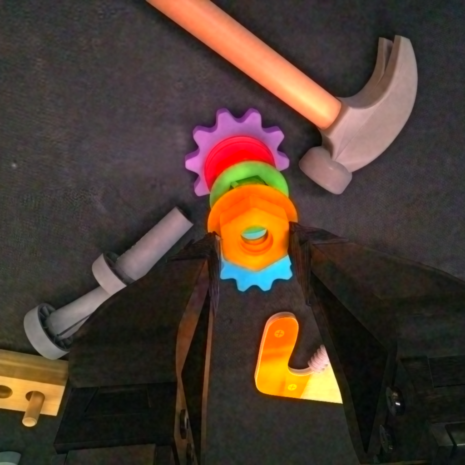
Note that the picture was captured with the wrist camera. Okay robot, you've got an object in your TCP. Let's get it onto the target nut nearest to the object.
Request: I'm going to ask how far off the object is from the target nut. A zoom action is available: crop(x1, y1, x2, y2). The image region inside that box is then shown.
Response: crop(140, 100, 330, 290)
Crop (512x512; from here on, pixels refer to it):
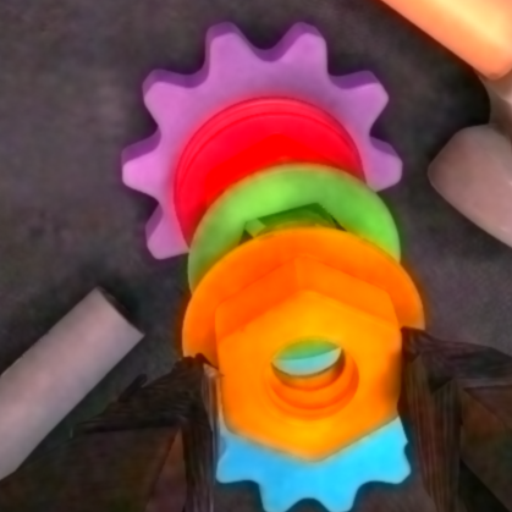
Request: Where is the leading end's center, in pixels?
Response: [303, 334]
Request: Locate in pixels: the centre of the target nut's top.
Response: [296, 268]
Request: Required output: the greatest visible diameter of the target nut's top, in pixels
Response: 215 px
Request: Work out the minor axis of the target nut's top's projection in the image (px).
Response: 193 px
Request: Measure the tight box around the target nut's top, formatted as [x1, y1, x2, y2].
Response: [188, 165, 402, 362]
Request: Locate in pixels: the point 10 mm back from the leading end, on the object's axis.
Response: [309, 371]
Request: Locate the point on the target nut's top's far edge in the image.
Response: [326, 356]
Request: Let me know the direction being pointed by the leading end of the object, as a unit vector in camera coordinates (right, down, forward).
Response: [-0.04, -0.52, 0.86]
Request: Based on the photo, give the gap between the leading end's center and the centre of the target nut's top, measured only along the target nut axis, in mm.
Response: 22.2 mm
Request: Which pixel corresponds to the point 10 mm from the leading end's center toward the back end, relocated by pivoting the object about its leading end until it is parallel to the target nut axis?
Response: [315, 370]
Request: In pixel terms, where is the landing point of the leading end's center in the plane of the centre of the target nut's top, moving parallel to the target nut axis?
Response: [281, 268]
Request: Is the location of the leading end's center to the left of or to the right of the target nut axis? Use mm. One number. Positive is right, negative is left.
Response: -2.3
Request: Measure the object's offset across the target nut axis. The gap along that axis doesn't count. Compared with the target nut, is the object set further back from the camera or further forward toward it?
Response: Further forward
